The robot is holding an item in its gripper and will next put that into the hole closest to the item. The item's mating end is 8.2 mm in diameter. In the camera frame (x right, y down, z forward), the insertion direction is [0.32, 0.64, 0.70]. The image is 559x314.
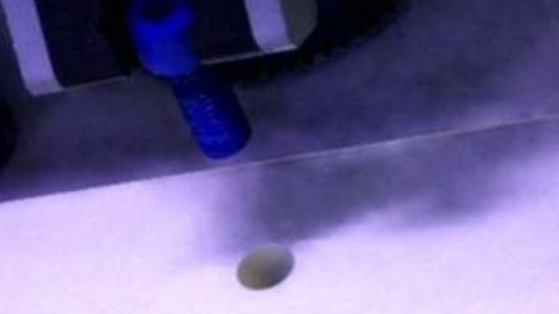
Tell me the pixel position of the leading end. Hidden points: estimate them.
(225, 138)
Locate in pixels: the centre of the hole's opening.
(265, 266)
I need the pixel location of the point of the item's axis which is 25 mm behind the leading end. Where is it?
(169, 22)
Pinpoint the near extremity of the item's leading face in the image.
(233, 155)
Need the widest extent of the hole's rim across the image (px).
59 px
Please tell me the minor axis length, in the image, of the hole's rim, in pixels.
41 px
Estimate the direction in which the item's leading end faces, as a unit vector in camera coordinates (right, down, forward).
[0.33, 0.63, 0.70]
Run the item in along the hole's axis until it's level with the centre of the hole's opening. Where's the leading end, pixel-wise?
(277, 250)
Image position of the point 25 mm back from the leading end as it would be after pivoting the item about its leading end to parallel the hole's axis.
(171, 21)
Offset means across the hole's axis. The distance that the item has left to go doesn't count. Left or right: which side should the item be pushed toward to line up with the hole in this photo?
left
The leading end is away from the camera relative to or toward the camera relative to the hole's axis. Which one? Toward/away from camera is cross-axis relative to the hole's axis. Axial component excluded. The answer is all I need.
away
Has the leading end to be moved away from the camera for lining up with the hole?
no
